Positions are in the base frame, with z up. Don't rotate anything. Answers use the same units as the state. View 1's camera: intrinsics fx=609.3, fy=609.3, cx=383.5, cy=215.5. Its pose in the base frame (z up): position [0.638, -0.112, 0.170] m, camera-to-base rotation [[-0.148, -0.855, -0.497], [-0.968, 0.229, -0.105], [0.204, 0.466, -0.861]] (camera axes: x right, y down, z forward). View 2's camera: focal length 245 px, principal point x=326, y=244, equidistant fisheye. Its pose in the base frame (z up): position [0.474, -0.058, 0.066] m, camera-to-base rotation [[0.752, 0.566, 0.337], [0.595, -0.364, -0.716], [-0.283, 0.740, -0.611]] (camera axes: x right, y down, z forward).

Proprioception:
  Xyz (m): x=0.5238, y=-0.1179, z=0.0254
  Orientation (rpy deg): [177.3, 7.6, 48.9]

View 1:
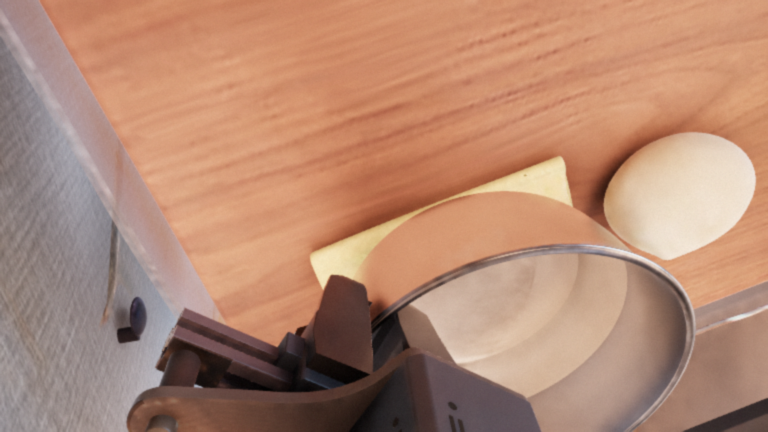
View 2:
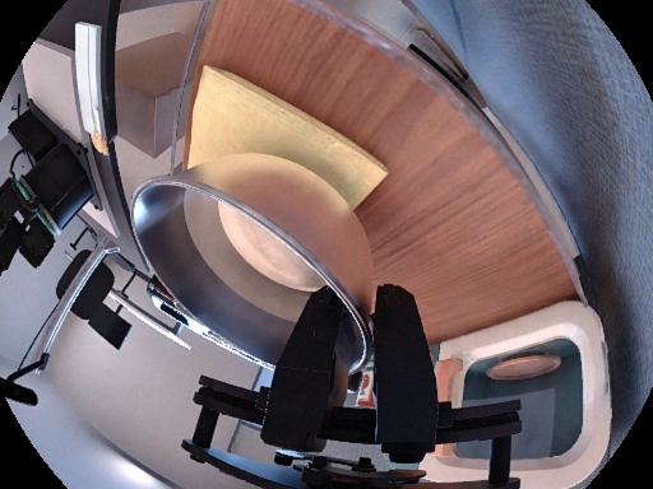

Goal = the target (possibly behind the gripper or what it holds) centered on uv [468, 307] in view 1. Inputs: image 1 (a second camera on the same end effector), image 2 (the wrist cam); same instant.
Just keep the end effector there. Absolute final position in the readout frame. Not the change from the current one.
x=0.5238, y=-0.1179, z=0.0254
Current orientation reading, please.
[177.3, 7.6, 48.9]
